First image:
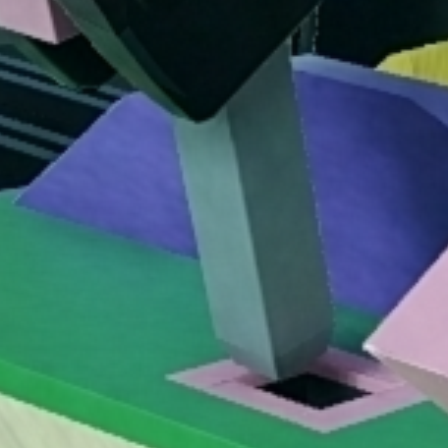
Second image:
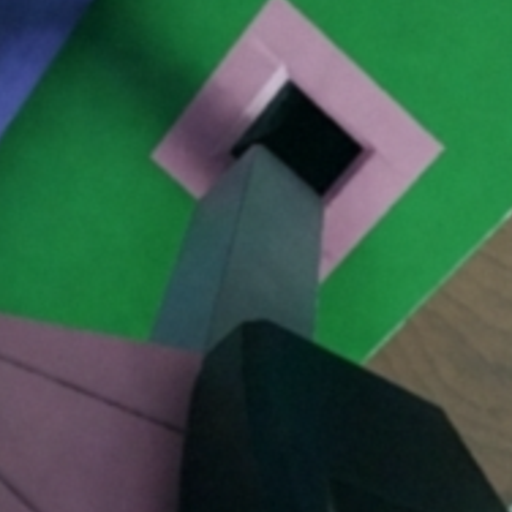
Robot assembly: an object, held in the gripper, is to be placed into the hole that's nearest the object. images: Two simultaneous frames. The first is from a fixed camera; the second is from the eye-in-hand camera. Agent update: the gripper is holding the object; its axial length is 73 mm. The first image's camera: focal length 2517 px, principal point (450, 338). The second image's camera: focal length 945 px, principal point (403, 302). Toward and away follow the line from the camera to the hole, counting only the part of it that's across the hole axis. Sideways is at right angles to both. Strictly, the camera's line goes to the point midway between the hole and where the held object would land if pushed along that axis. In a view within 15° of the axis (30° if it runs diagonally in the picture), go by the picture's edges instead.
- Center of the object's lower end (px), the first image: (281, 358)
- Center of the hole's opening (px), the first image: (314, 382)
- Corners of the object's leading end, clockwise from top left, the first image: (229, 365), (282, 332), (333, 352), (280, 386)
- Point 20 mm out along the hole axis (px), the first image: (325, 211)
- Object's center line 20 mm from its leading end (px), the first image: (252, 204)
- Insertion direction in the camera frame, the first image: [-0.08, 0.95, 0.29]
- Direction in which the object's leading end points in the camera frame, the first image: [0.13, 0.85, 0.51]
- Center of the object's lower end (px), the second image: (264, 188)
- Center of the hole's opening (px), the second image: (292, 152)
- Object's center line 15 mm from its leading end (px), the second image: (250, 253)
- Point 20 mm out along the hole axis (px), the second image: (225, 191)
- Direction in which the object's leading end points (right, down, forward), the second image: [-0.04, -0.52, 0.85]
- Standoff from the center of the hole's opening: 1.7 mm
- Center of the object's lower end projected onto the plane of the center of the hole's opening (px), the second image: (269, 185)
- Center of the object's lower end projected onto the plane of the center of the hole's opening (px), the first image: (280, 373)
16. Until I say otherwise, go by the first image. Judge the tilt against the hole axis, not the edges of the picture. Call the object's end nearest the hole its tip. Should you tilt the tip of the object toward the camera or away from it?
toward
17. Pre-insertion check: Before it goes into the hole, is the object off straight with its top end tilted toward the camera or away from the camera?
Its top end is tilted 14° toward the camera.
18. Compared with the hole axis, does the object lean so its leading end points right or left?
Right
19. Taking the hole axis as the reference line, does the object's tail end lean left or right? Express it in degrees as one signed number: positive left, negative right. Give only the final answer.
12
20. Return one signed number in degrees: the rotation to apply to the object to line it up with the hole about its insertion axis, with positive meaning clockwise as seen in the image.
-5
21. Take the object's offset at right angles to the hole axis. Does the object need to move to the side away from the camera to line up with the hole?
No
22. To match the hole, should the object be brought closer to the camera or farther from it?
Closer
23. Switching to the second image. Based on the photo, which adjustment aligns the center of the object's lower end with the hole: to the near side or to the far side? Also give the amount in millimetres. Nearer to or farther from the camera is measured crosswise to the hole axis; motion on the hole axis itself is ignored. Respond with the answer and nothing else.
4.4 mm to the near side
